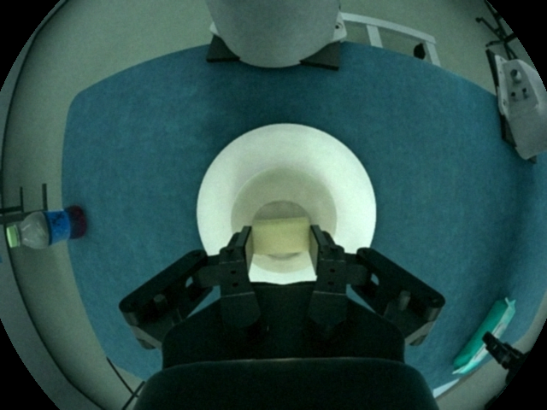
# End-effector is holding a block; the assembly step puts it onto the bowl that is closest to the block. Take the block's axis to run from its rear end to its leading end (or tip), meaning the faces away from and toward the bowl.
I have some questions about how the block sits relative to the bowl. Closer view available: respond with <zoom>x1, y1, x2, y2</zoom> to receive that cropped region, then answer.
<zoom>240, 200, 340, 300</zoom>
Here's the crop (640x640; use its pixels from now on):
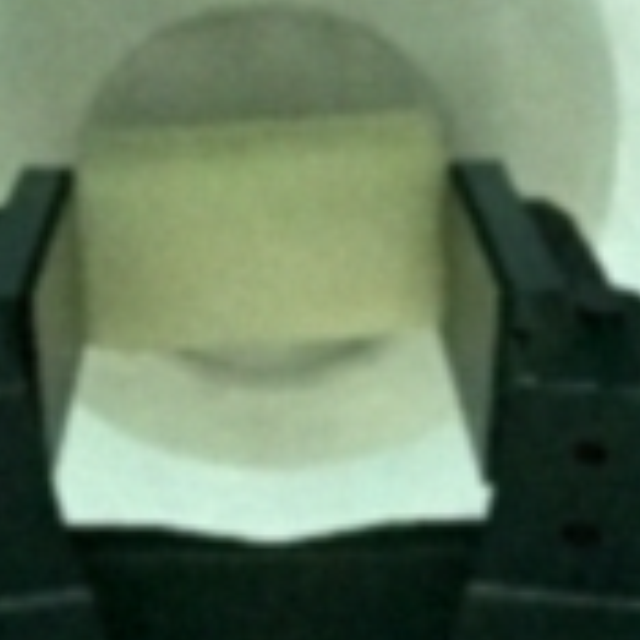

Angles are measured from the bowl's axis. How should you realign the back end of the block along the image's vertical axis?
Tilt it up

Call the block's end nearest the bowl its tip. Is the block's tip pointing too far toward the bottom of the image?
No

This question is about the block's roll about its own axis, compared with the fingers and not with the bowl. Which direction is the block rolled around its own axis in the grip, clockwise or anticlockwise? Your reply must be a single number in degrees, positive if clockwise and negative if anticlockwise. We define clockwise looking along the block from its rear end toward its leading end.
-3

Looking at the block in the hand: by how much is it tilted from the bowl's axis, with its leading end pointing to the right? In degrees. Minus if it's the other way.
-4

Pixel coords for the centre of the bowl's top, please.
(264, 198)

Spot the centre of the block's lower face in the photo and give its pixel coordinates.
(260, 210)

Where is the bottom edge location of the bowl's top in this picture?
(263, 381)

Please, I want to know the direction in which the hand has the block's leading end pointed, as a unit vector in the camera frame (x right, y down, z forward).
[0.02, -0.20, 0.98]

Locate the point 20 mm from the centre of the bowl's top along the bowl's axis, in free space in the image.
(256, 238)

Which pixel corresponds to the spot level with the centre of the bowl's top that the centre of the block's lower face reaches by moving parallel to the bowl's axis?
(262, 200)

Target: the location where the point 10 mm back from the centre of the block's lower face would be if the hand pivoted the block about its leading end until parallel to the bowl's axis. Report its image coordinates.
(256, 230)
